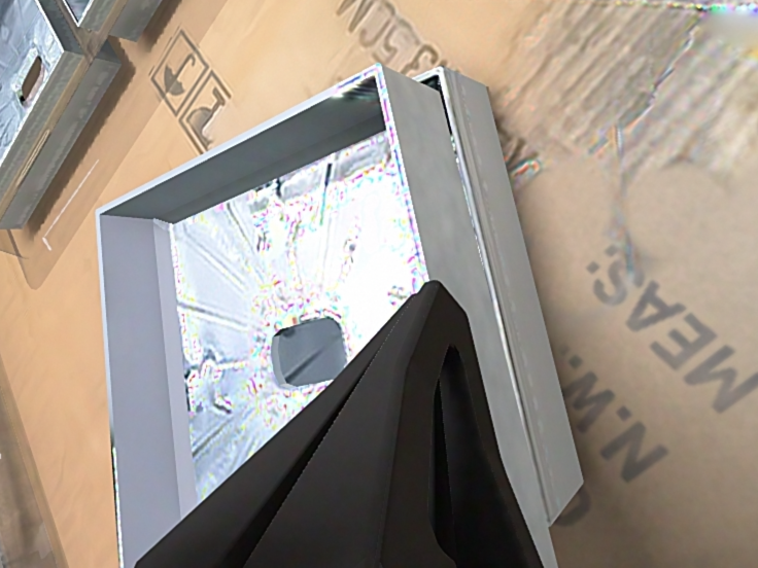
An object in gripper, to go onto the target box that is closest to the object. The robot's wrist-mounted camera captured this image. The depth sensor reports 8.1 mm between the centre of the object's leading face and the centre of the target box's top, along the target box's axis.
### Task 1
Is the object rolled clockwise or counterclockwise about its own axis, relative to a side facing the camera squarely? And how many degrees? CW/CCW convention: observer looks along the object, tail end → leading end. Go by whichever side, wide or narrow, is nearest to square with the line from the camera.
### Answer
counterclockwise, 2°
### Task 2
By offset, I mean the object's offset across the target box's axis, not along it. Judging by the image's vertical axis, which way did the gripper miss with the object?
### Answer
Down
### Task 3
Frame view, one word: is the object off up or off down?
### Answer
down
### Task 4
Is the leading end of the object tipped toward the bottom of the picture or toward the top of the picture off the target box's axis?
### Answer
down
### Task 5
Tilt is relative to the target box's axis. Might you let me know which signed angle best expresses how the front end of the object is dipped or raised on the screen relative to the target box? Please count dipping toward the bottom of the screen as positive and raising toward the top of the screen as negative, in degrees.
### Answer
+4°
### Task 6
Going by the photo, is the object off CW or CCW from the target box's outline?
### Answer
It's off 3° CCW.
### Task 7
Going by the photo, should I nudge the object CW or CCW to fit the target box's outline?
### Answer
Nudge it 3° CW.
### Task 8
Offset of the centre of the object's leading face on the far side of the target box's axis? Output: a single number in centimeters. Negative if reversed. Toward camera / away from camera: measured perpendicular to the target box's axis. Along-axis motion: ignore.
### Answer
-0.1
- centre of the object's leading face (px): (313, 352)
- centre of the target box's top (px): (319, 313)
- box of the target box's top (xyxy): [174, 63, 553, 528]
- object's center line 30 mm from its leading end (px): (242, 364)
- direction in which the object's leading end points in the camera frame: [0.56, 0.13, 0.82]
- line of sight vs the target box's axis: 41°
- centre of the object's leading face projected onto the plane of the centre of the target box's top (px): (329, 347)
